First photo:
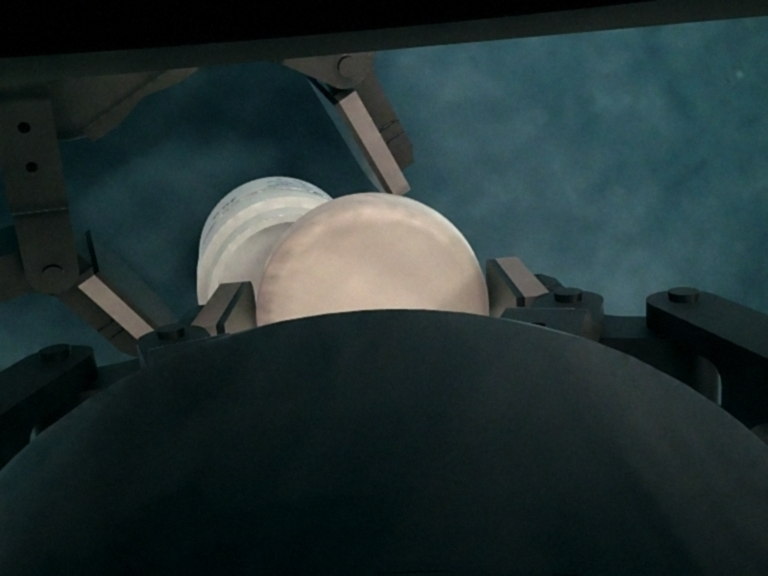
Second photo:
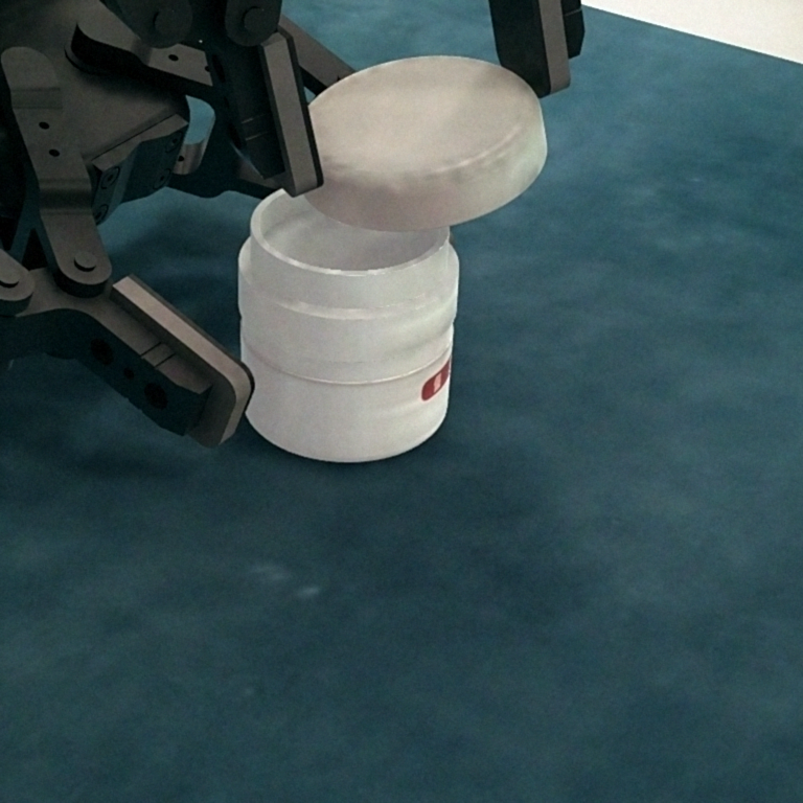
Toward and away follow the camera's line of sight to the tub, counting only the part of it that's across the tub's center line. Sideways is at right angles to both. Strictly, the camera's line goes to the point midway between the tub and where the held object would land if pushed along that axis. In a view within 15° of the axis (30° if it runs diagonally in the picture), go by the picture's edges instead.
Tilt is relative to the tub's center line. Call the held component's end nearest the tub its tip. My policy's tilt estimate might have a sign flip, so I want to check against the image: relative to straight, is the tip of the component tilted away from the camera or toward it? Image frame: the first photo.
The tip is tilted away from the camera.

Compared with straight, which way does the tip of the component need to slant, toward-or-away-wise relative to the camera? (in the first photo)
Toward the camera

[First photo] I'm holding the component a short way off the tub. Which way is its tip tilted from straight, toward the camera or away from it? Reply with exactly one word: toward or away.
away

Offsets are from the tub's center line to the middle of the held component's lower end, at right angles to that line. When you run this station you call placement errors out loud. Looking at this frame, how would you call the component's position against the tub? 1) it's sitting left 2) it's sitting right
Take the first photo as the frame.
2

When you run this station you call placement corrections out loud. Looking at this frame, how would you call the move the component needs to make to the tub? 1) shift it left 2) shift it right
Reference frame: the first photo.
1

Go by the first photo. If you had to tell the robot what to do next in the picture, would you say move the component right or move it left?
I'd say move it left.

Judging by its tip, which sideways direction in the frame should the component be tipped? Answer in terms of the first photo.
Left

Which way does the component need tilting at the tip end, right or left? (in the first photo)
Left
